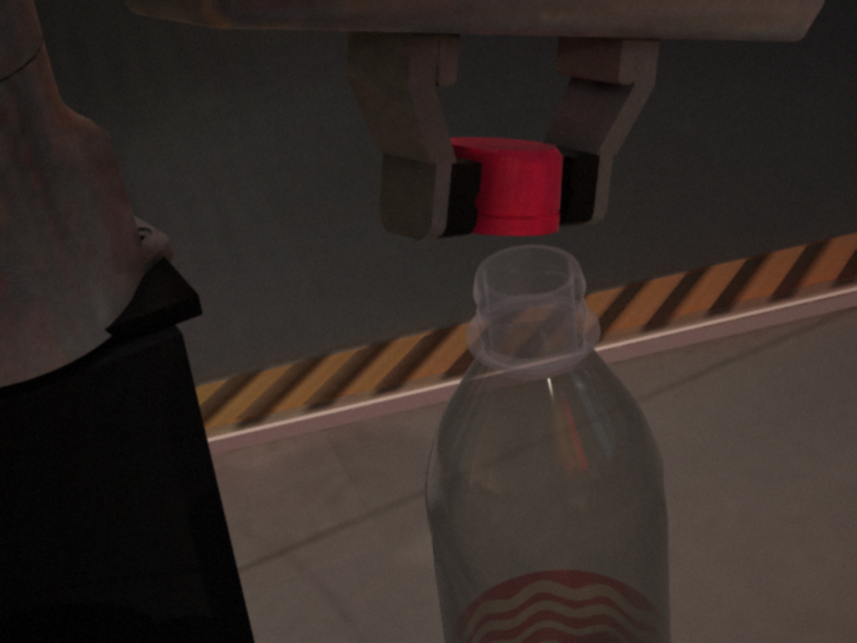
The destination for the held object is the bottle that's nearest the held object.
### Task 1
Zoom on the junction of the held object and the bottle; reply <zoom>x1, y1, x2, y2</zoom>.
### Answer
<zoom>410, 120, 690, 400</zoom>
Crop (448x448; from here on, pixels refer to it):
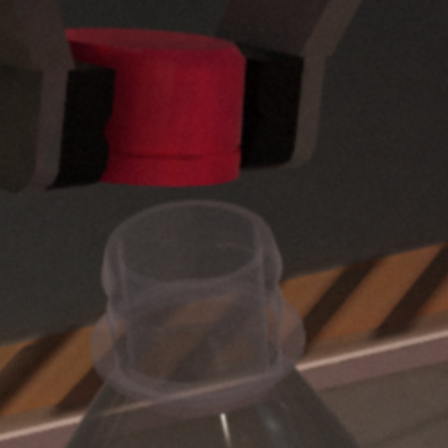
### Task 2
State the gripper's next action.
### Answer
Swing the held object's back end 8.9° to the left and 21.3° nearer to the camera, pivoting on its bottom. Shift the held object 7.1 mm to the right and 4.3 mm nearer to the camera. Then slide it straight on.
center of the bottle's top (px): [189, 243]
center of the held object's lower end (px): [134, 168]
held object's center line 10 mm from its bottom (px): [139, 101]
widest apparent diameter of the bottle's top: 171 px
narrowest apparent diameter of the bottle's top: 90 px
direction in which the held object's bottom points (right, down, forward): [-0.06, 0.97, 0.22]
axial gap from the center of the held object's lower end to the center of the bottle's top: 11.3 mm
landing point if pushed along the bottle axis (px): [140, 232]
